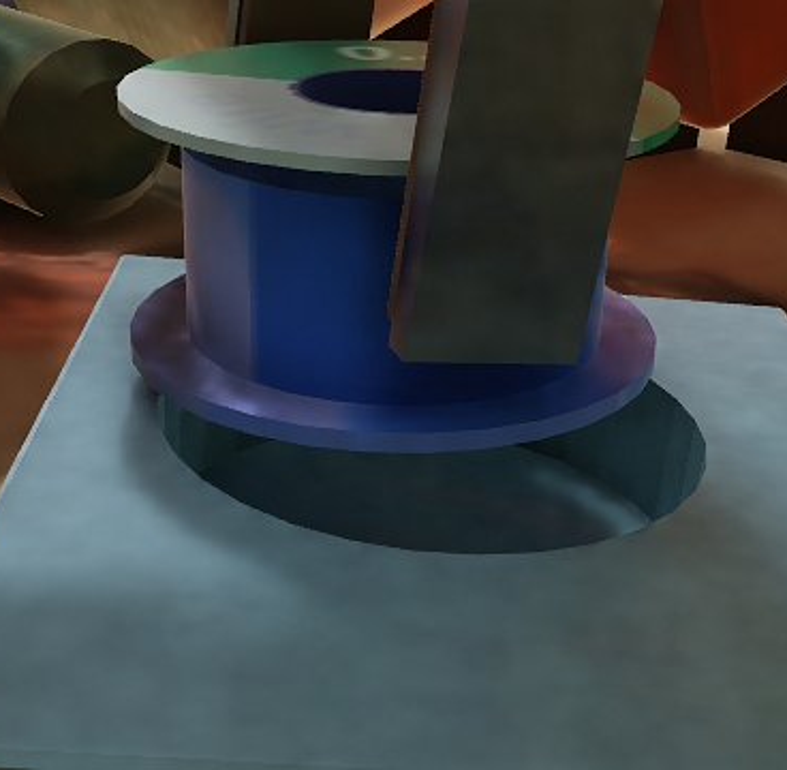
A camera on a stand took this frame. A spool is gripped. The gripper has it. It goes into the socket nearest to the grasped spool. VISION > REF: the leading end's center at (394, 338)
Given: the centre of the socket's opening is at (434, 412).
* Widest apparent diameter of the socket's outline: 551 px
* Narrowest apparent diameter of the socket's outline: 236 px
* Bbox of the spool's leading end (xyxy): [131, 257, 653, 452]
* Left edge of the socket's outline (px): (162, 385)
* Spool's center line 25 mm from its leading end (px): (400, 110)
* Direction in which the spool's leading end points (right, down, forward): [-0.04, 0.92, 0.40]
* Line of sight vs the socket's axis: 65°
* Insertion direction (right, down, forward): [-0.10, 0.91, 0.40]
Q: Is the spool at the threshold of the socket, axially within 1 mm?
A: No
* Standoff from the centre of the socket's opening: 6.1 mm
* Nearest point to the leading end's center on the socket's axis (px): (440, 360)
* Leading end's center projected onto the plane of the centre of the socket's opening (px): (390, 389)
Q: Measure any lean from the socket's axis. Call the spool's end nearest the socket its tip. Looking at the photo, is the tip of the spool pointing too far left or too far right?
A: It's pointing too far right.
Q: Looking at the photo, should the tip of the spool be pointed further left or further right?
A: It should be pointed further left.
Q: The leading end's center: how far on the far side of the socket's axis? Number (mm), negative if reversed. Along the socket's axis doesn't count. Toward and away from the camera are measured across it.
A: 4.9
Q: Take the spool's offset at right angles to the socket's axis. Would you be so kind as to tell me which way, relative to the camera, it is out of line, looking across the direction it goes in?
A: Away from the camera
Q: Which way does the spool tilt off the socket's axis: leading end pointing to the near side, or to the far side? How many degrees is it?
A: Near side, 1°
